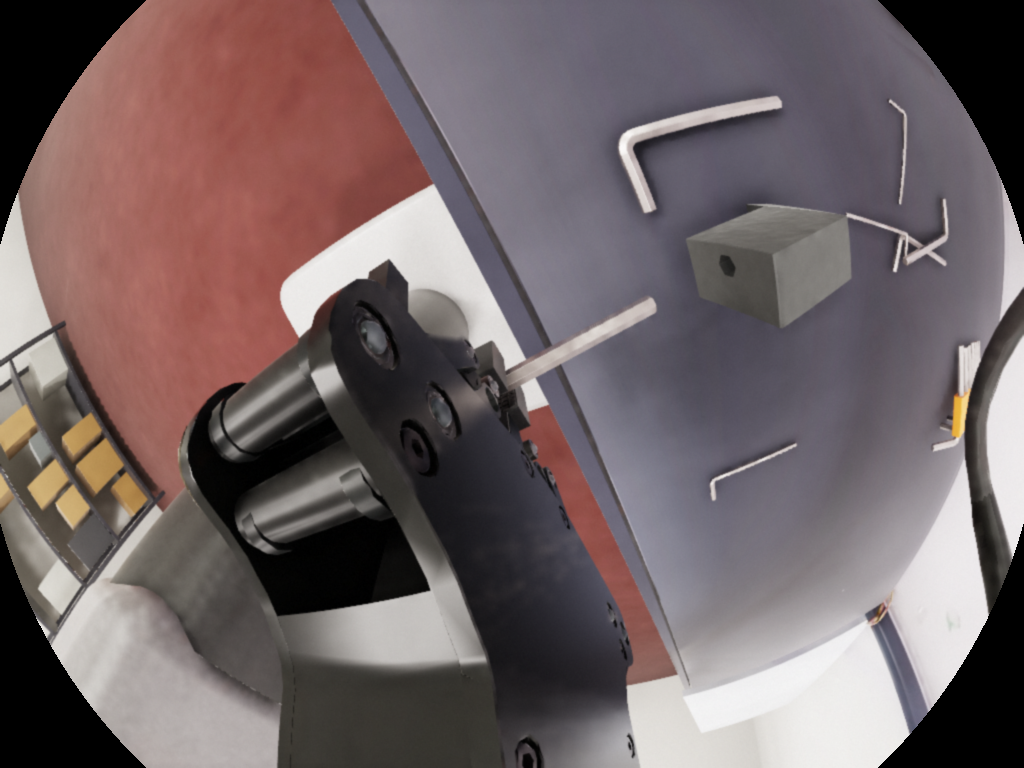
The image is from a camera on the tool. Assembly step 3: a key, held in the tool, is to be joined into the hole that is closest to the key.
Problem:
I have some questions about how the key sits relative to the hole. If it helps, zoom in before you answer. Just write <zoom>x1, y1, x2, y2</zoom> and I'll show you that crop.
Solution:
<zoom>530, 150, 790, 410</zoom>
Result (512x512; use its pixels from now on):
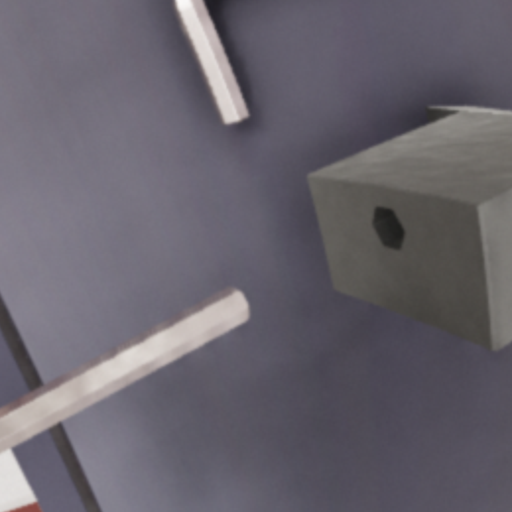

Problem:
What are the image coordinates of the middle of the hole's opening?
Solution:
(388, 228)

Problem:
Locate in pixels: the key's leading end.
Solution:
(241, 301)

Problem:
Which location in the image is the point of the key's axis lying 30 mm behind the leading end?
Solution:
(53, 402)

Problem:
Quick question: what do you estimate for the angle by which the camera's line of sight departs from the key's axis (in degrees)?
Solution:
69 deg

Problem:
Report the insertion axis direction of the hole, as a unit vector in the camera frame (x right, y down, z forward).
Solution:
[0.89, -0.46, 0.01]

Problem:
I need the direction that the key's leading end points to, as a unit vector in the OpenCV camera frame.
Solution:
[0.88, -0.47, -0.08]

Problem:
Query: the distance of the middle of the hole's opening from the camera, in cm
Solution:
11.4 cm

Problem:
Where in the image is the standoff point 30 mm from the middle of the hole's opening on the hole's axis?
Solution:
(233, 306)

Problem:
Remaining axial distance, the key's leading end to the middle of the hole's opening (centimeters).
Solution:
2.67 cm

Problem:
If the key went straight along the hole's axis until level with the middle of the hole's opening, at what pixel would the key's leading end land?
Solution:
(374, 235)

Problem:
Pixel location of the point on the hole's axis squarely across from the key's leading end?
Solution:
(252, 296)

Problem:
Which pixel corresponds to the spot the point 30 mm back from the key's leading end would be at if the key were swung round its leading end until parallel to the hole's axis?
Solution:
(53, 396)

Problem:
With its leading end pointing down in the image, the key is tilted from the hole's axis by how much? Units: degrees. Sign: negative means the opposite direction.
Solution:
-1

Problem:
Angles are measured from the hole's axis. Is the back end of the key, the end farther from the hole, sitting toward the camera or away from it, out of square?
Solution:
Away from it

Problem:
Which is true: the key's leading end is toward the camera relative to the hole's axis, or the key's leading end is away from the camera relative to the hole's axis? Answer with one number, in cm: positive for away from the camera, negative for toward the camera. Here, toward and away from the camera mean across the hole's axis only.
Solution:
0.41

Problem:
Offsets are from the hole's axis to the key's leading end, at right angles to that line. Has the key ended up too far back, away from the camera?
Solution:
Yes
